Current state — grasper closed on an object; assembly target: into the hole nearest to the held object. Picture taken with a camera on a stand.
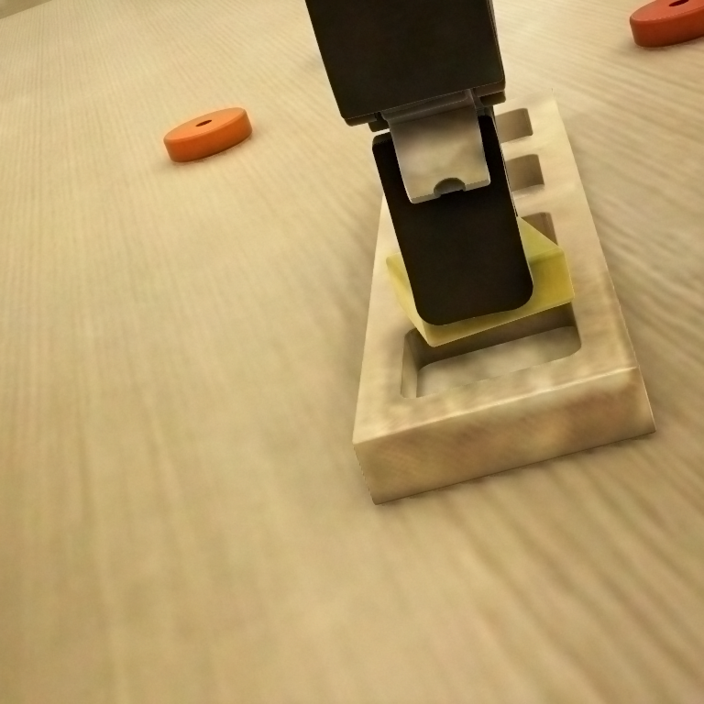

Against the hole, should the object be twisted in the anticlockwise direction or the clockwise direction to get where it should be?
clockwise
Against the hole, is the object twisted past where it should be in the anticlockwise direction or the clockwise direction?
anticlockwise
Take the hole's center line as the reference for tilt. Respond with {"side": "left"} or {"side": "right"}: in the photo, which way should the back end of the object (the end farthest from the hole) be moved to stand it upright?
{"side": "left"}
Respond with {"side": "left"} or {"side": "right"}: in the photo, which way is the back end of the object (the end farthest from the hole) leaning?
{"side": "right"}
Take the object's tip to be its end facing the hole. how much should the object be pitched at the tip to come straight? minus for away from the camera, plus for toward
-2°
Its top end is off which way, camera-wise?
Away from the camera.
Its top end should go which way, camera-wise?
Toward the camera.
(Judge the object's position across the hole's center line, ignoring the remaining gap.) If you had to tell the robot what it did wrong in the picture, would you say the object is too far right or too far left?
I'd say it's too far right.
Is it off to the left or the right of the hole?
right
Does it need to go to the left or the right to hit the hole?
left
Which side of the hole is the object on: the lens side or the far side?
the far side
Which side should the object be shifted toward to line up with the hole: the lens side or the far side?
the lens side
